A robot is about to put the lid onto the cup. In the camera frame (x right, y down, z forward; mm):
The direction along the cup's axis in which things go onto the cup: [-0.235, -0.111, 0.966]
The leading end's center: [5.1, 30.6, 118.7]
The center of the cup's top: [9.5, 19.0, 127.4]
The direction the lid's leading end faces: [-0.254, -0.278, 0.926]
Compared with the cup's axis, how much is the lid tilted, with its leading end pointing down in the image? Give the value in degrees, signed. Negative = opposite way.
-10
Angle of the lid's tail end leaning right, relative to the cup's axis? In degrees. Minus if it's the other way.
+1
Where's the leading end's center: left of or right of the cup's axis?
Left
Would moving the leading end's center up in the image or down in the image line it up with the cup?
Up
